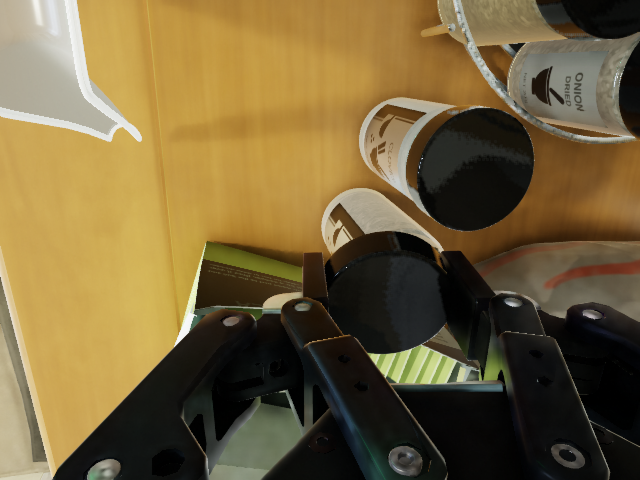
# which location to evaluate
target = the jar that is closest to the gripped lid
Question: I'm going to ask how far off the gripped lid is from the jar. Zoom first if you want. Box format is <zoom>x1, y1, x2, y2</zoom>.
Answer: <zoom>190, 50, 510, 370</zoom>
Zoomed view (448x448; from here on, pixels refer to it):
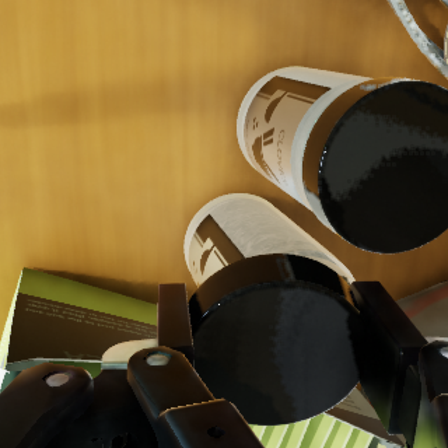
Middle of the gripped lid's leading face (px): [269, 328]
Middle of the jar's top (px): [296, 318]
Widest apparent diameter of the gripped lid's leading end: 178 px
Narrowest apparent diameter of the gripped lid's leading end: 138 px
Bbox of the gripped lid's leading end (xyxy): [181, 253, 358, 392]
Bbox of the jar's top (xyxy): [228, 252, 362, 379]
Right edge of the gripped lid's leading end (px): [357, 329]
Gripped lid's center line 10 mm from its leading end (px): [275, 353]
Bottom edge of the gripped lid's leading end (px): [263, 393]
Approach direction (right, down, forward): [-0.18, -0.34, 0.92]
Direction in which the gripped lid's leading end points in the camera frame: [-0.02, -0.54, 0.84]
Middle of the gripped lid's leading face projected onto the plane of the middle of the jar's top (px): [244, 292]
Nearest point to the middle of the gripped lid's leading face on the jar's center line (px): [326, 355]
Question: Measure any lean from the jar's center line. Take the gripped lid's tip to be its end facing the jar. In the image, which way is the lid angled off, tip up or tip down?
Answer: Tip up
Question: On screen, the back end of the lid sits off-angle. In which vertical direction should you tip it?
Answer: Up
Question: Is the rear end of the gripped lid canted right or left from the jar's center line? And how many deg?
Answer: 9° left
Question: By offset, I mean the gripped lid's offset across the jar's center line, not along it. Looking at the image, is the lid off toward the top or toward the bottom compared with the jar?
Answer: It's off toward the top of the image.
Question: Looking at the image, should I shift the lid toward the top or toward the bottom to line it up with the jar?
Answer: Shift it toward the bottom of the image.
